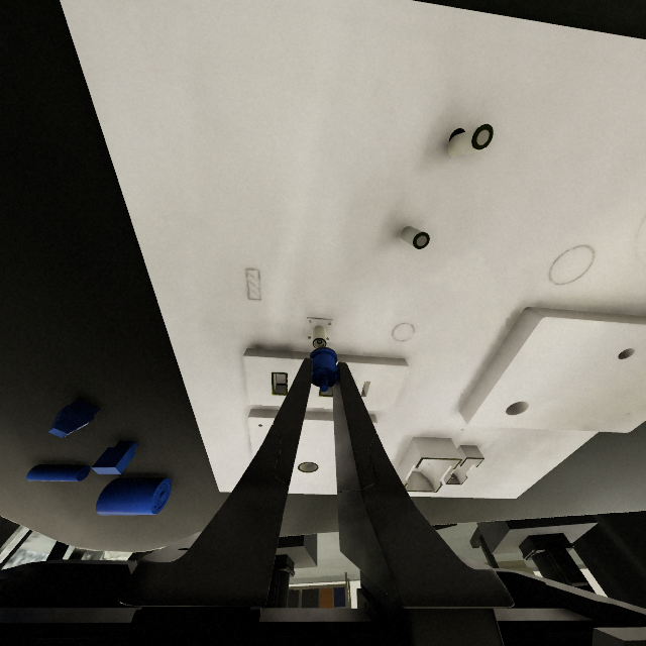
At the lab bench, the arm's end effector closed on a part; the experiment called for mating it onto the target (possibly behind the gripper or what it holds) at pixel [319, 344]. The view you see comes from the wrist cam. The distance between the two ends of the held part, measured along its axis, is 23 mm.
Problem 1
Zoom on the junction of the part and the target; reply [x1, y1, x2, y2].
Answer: [270, 310, 380, 420]
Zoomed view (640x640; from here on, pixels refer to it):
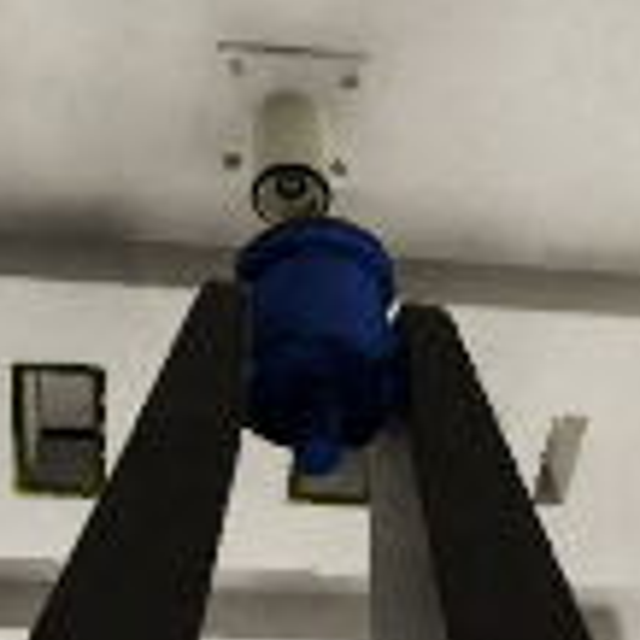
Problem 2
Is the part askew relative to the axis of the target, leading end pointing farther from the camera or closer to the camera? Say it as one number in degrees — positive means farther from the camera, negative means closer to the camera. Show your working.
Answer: Leading end at [312, 274]
20 mm back along its center line: [318, 438]
If it were straight, that would be at [317, 438]
The difference has a component of 0.5 px closer to the camera
At about 8.99 px/mm, that's 0.5 / 8.99 = 0.1 mm
Its back end leans asin(0.1 / 20) = 0° that way
So: 0
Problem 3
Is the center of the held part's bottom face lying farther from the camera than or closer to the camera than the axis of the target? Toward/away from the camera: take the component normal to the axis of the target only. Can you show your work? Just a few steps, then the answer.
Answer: Leading end at [312, 274], target at [290, 198]
Gap along the axis ≈ 16.1 mm
Pushed straight on, it lands at [310, 173]
Its miss has a component of 25.4 px closer to the camera
Scale that way ≈ 7.81 px/mm
Offset = 25.4 / 7.81 = 3.3 mm
So: closer
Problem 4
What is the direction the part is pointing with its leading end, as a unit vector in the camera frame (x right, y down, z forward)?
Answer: [-0.02, -0.51, 0.86]
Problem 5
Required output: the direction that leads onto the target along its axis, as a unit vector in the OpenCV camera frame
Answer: [-0.02, -0.52, 0.86]
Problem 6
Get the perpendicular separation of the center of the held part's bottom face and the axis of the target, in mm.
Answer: 3.8 mm
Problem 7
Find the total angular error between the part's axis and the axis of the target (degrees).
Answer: 0 degrees
